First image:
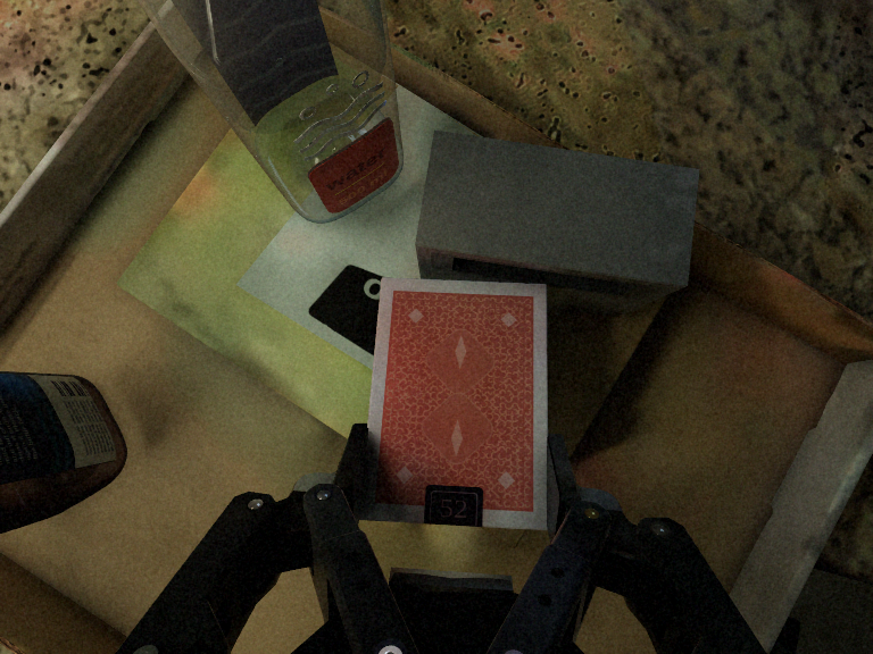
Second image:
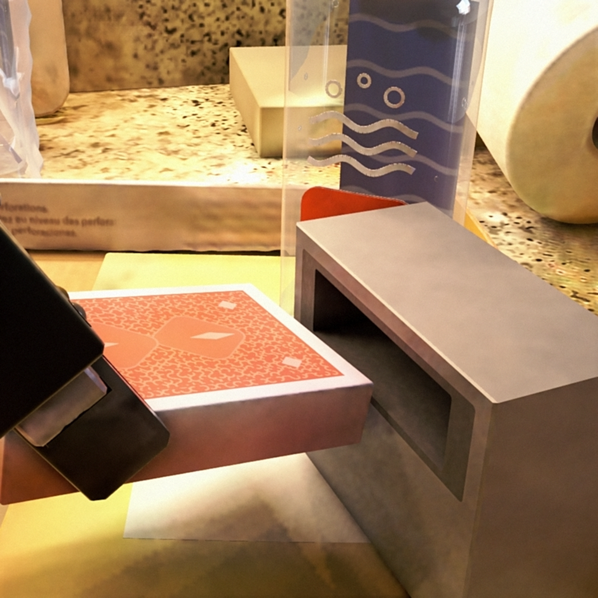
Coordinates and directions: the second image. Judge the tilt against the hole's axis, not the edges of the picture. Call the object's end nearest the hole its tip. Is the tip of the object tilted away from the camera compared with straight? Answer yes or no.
yes

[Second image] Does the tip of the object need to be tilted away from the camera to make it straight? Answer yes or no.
no

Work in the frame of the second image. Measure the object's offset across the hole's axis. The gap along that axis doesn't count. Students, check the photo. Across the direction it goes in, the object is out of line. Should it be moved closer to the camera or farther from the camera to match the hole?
Closer

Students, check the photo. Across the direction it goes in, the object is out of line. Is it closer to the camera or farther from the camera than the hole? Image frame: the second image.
Farther

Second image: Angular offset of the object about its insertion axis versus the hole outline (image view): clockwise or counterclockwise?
counterclockwise

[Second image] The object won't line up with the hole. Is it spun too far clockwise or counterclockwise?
It's spun 2° too far counterclockwise.

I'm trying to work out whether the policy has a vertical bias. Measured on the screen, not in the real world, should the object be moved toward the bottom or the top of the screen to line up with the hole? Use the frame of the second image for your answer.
Bottom

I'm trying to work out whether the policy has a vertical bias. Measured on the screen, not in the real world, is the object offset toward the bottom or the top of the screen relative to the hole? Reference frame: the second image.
Top

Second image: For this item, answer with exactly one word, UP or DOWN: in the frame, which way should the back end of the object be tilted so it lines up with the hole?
DOWN

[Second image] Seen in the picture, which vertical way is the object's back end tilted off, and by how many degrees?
Up, 5°
